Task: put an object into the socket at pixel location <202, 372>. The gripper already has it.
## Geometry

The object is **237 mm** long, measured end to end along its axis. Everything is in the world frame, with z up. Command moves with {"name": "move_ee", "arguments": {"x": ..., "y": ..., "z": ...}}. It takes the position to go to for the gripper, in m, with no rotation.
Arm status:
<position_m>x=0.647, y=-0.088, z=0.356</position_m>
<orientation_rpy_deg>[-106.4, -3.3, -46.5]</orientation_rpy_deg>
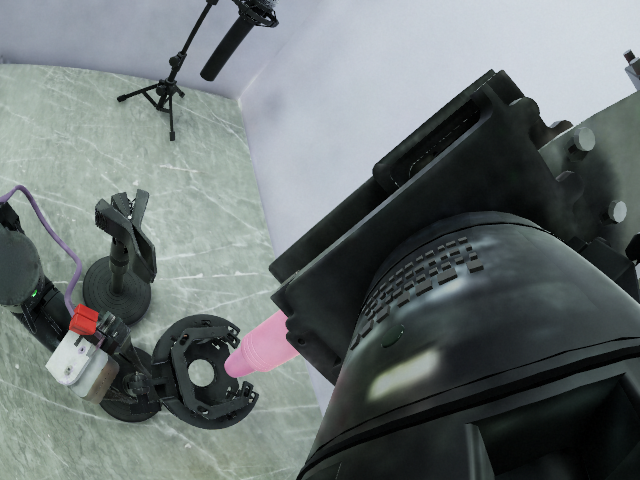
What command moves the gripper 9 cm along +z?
{"name": "move_ee", "arguments": {"x": 0.647, "y": -0.088, "z": 0.446}}
